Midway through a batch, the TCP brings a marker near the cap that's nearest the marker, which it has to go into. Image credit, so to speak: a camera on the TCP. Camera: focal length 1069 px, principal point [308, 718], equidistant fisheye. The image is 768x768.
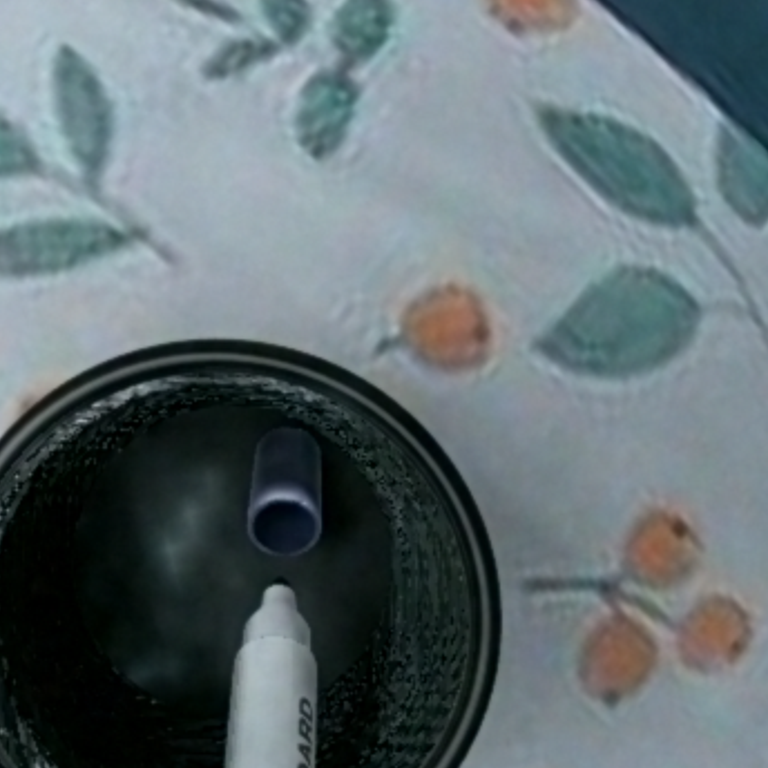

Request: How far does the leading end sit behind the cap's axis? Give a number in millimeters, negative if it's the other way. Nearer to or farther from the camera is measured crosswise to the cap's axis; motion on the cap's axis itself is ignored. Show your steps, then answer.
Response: Leading end at [280, 578], cap at [284, 528]
Gap along the axis ≈ 15.2 mm
Pushed straight in, it lands at [282, 534]
Its miss has a component of 6.6 px away from the viewer
Scale that way ≈ 3.7 px/mm
Offset = 6.6 / 3.7 = 1.8 mm
=> 1.8
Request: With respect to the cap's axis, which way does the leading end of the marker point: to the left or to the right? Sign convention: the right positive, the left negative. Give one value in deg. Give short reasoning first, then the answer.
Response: Leading end at [280, 578]
30 mm back along its center line: [274, 680]
If it were straight, that would be at [275, 681]
The difference has a component of 0.7 px to the left
At about 5.41 px/mm, that's 0.7 / 5.41 = 0.1 mm
Its rear end leans asin(0.1 / 30) = 0° that way
=> 0
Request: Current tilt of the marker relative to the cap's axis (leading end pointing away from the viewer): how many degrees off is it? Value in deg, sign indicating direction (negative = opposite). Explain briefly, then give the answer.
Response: If it were straight, the marker would be seen about 39° from end-on
It's seen about 39° from end-on
Its rear end leans 39 - 39 = 0°
=> 0
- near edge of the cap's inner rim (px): [285, 502]
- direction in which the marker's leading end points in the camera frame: [0.02, -0.72, 0.69]
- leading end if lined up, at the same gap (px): [282, 572]
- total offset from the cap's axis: 1.8 mm
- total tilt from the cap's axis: 0°
